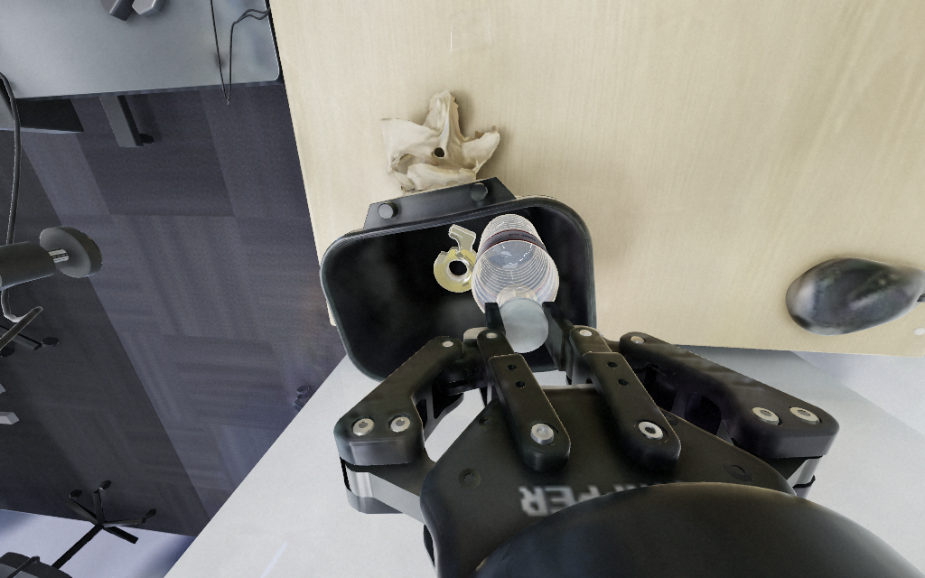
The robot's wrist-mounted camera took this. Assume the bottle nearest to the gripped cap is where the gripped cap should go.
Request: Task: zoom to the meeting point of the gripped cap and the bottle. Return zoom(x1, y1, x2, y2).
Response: zoom(460, 280, 560, 380)
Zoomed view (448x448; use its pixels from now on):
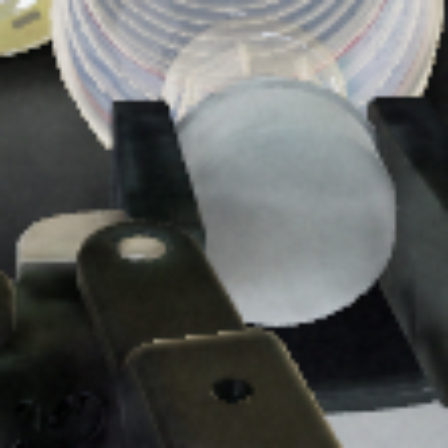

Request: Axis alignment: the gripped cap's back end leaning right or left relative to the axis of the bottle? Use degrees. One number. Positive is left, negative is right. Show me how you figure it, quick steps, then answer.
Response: Leading end at (267, 183)
10 mm back along its center line: (282, 222)
If it were straight, that would be at (272, 223)
The difference has a component of 9.8 px right
At about 8.59 px/mm, that's 9.8 / 8.59 = 1.1 mm
Its back end leans asin(1.1 / 10) = 6° that way, so its leading end points left
Final answer: -6

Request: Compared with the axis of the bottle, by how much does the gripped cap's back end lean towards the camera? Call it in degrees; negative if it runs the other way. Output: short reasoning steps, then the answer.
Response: Leading end at (267, 183)
10 mm back along its center line: (282, 222)
If it were straight, that would be at (272, 223)
The difference has a component of 0.0 px towards the camera
At about 7.41 px/mm, that's 0.0 / 7.41 = 0.0 mm
Its back end leans asin(0.0 / 10) = 0° that way
Final answer: 0

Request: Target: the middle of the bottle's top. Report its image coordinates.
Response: (258, 144)

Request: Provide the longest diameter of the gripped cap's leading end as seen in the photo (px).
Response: 235 px

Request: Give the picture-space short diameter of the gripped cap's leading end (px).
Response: 205 px

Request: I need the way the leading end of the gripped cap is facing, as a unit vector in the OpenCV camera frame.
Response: [0.00, -0.36, 0.93]

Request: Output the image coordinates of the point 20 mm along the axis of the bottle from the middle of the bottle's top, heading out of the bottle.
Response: (267, 219)
